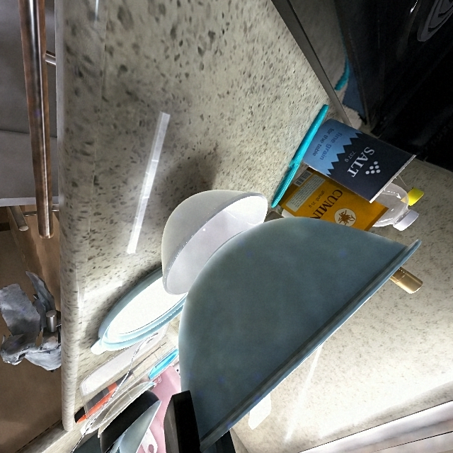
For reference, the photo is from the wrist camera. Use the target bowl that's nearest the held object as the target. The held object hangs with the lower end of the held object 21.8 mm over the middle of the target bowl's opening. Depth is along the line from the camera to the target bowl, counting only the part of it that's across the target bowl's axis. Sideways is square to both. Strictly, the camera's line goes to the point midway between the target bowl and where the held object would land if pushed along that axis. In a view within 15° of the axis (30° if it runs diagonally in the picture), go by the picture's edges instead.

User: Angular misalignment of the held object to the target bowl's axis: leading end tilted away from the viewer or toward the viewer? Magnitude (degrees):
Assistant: Away, 11°
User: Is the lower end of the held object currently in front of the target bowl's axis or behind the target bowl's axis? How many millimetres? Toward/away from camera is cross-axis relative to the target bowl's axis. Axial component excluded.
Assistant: Unclear from this view: probably between 14.0 mm in front and 2.0 mm in front. I'd look again from closer, or from another side.
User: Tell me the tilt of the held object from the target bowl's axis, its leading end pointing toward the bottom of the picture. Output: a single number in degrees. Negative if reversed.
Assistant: -4
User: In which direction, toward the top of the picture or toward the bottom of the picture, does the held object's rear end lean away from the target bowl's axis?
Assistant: Down
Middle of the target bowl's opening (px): (221, 248)
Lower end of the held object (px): (236, 261)
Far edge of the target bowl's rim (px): (233, 259)
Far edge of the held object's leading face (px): (247, 273)
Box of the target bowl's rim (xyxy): [167, 196, 263, 293]
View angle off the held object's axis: 65°
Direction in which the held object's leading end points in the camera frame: [-0.57, -0.60, 0.57]
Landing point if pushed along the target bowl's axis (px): (221, 246)
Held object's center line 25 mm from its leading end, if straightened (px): (256, 281)
